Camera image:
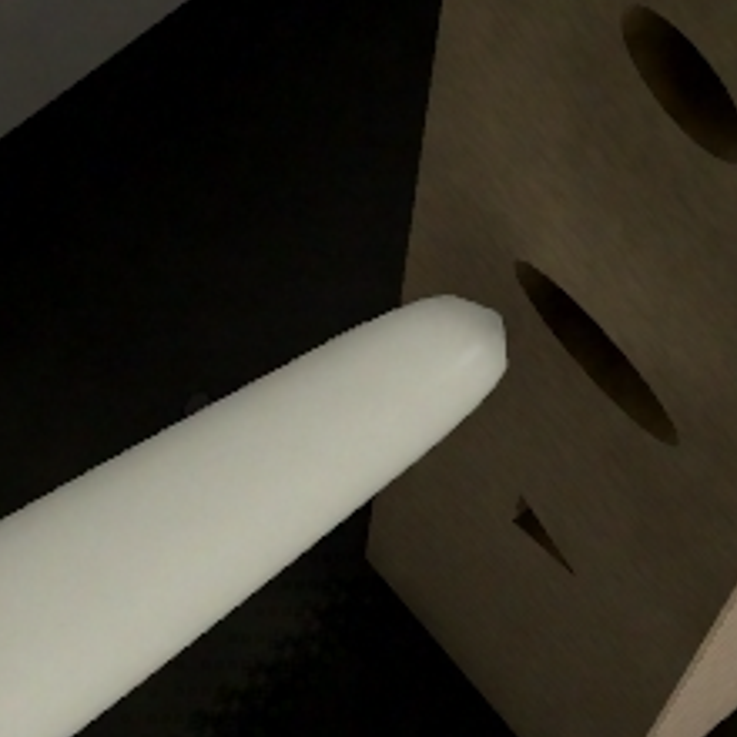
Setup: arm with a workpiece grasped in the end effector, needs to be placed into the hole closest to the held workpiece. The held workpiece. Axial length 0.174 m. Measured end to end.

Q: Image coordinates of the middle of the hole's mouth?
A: (595, 353)
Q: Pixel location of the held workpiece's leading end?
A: (496, 318)
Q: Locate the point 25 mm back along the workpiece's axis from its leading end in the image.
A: (112, 573)
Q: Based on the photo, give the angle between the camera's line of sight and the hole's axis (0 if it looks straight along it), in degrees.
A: 75°
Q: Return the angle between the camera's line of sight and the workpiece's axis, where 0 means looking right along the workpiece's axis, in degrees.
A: 65°
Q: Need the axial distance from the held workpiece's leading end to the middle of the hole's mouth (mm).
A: 3 mm
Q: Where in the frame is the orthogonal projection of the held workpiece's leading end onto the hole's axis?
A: (555, 383)
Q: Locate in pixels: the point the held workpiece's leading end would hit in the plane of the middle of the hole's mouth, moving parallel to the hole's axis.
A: (536, 288)
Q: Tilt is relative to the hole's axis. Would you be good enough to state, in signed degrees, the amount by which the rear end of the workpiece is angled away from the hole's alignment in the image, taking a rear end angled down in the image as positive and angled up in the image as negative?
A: -3°
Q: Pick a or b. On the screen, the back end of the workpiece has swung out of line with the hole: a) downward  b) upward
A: b
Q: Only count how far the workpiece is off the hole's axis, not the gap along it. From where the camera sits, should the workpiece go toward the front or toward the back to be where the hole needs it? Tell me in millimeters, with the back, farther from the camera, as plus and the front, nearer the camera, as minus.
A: -1 mm
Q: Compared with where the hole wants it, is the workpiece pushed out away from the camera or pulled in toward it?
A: Pushed out
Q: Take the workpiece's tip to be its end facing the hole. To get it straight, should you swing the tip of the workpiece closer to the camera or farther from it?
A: closer
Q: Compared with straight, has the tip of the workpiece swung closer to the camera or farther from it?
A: farther
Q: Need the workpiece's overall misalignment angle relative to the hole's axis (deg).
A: 11°
